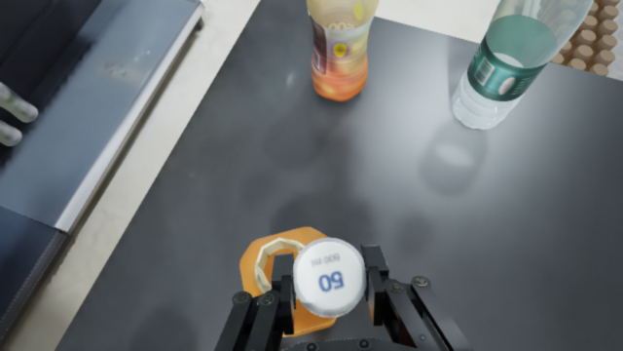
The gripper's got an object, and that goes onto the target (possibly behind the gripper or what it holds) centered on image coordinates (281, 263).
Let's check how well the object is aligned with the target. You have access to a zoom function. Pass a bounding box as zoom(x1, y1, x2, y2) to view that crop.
zoom(240, 131, 460, 351)
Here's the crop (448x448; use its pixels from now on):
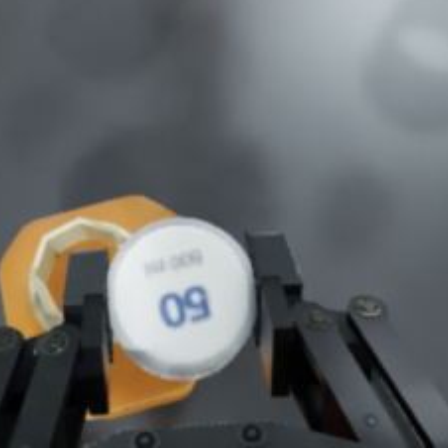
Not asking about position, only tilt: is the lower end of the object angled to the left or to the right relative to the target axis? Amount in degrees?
Left, 0.4°
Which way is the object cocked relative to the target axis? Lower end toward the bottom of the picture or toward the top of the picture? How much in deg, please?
Down, 0.5°
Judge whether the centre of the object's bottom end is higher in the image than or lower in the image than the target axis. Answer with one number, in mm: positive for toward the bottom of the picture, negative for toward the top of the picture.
9.9
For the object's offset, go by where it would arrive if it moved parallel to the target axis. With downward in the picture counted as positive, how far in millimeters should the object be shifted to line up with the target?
-9.9 mm
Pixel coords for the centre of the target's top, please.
(82, 270)
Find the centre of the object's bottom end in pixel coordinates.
(180, 305)
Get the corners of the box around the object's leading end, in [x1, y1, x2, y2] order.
[110, 236, 251, 380]
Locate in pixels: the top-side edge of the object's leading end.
(179, 235)
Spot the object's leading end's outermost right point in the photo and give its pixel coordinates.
(251, 305)
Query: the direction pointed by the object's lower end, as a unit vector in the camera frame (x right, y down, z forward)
[0.04, 0.39, 0.92]
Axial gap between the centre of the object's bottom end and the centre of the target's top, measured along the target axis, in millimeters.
Unclear when looking along the axis: probably 0 to 21 mm. A side view would help.
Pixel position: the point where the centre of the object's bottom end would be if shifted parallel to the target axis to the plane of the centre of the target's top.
(180, 310)
